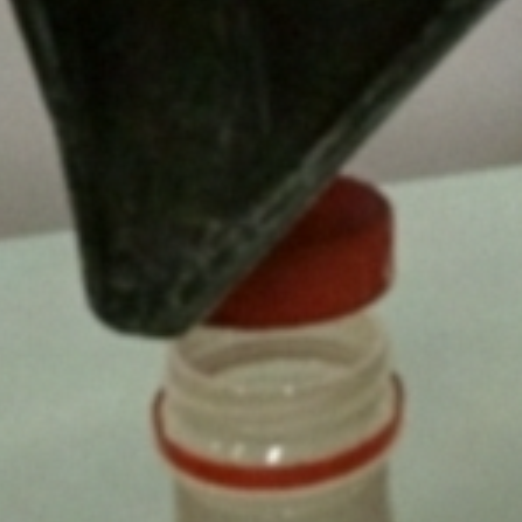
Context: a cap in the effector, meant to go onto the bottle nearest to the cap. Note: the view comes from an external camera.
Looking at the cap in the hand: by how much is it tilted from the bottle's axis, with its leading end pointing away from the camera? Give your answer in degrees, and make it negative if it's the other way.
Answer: 1

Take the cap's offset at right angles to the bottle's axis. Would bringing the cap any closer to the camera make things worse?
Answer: No

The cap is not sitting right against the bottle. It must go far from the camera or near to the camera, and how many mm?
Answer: Near to the camera, by 3 mm.
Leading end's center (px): x=268, y=272
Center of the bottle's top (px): x=279, y=334
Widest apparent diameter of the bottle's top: 220 px
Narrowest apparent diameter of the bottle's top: 101 px
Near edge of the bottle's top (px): x=281, y=391
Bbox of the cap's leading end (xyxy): [134, 227, 394, 332]

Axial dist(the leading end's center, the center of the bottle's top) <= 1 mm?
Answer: No
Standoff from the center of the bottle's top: 10 mm
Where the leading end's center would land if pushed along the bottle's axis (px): x=270, y=327
